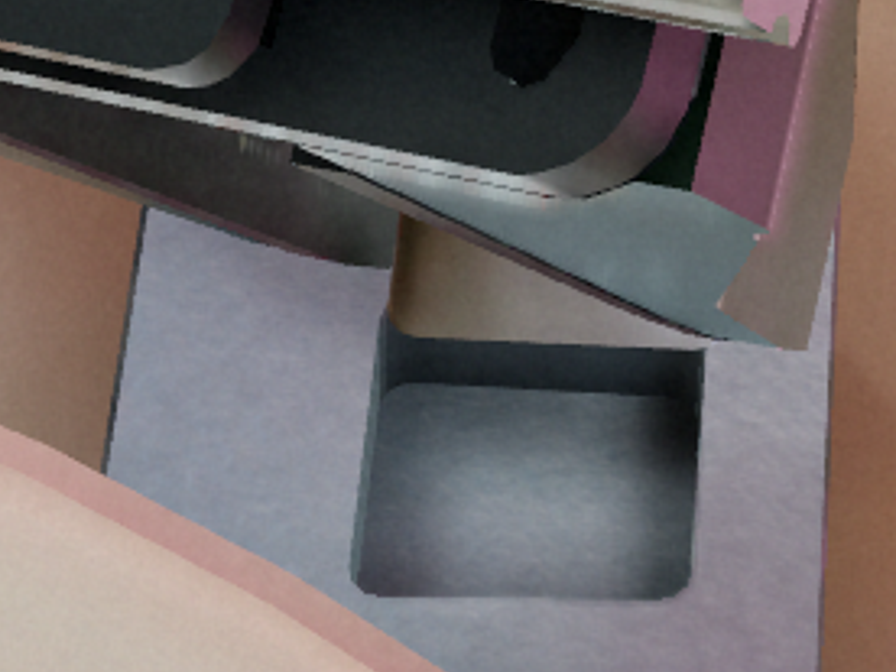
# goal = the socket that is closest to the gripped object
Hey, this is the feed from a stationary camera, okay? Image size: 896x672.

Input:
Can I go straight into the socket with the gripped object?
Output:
No. Tilt the gripped object's back end 4 degrees left, pivoting on its leading end. Move the gripped object 1.5 mm left and 3.6 mm to the near side. Then guide it straight in.
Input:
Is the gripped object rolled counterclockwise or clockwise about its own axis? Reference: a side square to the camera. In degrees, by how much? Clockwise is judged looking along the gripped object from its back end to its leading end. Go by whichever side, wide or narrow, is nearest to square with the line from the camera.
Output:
counterclockwise, 4 degrees
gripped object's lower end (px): (568, 197)
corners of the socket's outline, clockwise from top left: (381, 286), (708, 311), (689, 619), (345, 591)
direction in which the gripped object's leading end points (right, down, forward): [-0.02, 0.63, 0.78]
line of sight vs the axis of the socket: 37 degrees
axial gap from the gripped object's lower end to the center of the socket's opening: 19.6 mm
